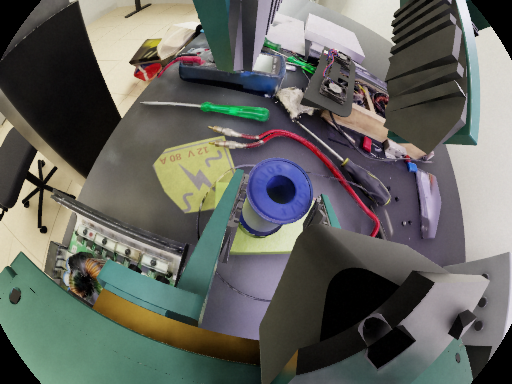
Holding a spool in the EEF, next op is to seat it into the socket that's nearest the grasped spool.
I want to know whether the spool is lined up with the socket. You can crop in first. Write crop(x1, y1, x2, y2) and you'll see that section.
crop(190, 180, 290, 280)
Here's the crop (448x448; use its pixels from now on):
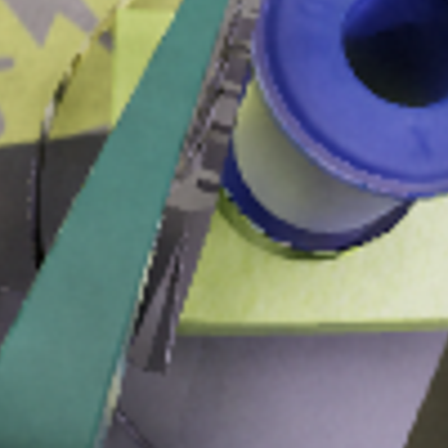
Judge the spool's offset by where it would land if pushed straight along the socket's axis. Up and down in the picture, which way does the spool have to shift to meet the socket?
Up
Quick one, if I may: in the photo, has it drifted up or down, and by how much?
Down, 2.9 mm
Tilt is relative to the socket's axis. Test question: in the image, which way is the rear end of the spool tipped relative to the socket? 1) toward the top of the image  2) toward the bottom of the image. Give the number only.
2
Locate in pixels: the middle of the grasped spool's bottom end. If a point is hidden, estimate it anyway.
(322, 144)
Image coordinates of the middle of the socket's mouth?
(307, 157)
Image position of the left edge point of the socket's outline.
(202, 151)
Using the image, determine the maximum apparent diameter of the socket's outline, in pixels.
209
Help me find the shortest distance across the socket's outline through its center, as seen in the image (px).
198
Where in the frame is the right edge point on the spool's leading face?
(426, 148)
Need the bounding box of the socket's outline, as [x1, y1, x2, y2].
[202, 60, 407, 262]
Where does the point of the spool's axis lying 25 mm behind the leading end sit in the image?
(356, 105)
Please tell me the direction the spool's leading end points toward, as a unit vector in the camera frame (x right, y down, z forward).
[-0.18, 0.33, 0.93]
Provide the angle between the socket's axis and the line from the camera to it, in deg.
19
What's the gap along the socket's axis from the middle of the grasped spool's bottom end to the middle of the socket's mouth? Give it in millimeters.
Can't tell exactly at this size: probably 14 to 33 mm. A closer look would settle it.
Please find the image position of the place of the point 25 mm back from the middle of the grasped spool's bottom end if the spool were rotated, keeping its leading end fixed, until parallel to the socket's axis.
(358, 101)
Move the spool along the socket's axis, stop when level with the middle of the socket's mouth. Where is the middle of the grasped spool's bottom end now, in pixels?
(299, 170)
